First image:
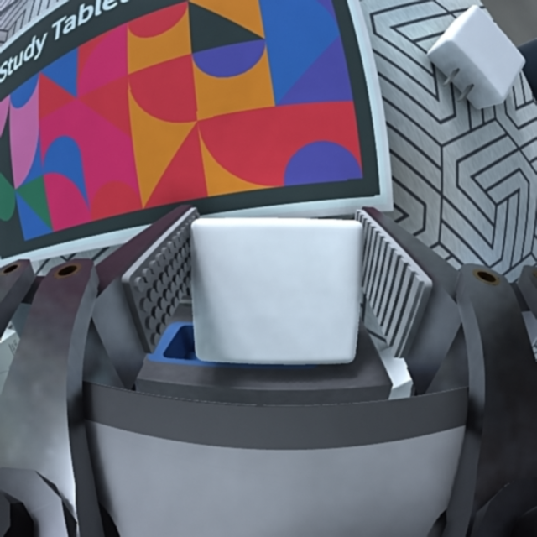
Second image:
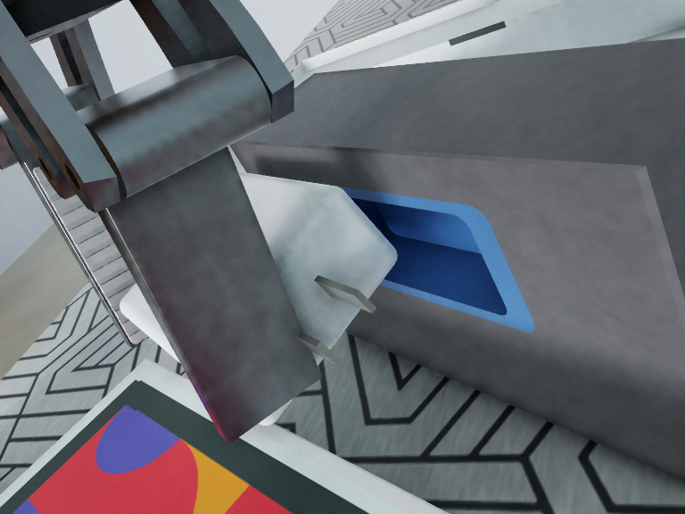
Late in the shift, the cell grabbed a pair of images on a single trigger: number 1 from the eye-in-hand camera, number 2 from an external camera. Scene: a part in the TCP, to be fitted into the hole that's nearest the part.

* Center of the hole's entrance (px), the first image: [233, 343]
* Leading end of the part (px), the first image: [275, 352]
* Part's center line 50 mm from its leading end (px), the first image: [277, 221]
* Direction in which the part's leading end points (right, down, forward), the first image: [-0.01, 0.99, 0.12]
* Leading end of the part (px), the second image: [311, 206]
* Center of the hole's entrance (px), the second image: [398, 247]
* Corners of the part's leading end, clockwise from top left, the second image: [234, 167], [341, 182], [404, 254], [290, 224]
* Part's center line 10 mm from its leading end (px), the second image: [287, 236]
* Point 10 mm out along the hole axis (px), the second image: [371, 273]
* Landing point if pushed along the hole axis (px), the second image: [327, 192]
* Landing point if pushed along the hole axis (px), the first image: [275, 364]
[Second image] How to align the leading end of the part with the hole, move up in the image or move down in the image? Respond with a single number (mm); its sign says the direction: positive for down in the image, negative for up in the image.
22.5
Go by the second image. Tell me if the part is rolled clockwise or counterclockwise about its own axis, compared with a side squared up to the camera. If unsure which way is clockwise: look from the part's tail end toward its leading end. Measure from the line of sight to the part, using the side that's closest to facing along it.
Clockwise
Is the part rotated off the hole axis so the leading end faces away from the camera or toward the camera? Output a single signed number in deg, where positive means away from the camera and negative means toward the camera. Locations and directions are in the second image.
-7
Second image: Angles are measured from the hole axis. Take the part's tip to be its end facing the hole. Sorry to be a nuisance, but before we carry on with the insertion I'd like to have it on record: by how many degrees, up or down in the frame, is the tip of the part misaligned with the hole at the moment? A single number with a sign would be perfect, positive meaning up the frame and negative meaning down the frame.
+10°
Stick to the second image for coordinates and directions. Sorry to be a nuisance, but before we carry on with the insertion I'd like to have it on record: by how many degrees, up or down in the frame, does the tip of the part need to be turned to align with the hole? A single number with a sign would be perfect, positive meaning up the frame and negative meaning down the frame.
-10°
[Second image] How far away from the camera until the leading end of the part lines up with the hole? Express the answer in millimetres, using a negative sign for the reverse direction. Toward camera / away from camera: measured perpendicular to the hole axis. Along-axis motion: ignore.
-9.9
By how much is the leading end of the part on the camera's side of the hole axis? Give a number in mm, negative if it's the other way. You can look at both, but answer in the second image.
-9.9
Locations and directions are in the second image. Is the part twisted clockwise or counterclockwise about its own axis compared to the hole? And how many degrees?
Counterclockwise, 2°
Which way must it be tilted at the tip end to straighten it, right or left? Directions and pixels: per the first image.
right
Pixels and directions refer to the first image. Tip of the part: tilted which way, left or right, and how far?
3° to the left
